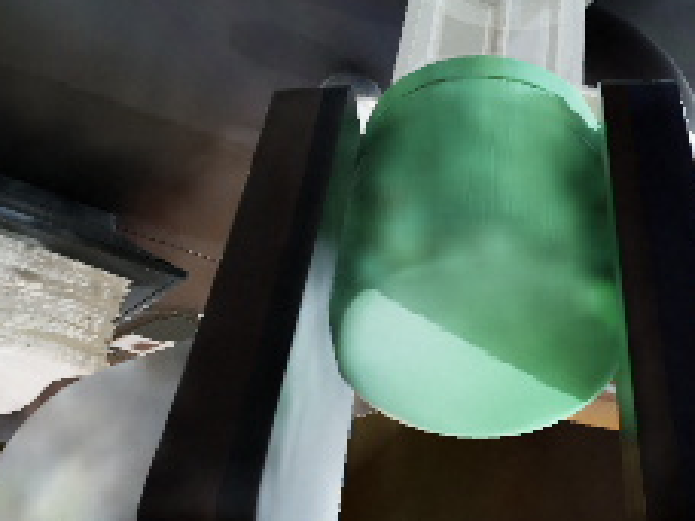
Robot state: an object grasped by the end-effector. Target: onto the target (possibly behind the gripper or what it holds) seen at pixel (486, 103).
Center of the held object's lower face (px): (481, 150)
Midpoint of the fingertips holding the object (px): (481, 153)
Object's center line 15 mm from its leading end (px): (478, 271)
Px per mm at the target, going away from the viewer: 4.7
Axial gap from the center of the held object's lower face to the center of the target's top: 0.005 m
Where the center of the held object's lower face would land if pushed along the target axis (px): (487, 106)
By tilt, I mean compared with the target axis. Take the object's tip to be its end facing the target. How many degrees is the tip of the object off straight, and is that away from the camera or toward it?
20.3°, away from the camera
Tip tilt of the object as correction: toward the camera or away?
As correction, the tip should be tilted 20.3° toward the camera.
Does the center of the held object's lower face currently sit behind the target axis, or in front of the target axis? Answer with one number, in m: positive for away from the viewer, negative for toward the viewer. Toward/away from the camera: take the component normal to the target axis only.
0.000
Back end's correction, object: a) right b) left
b
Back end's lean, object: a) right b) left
a
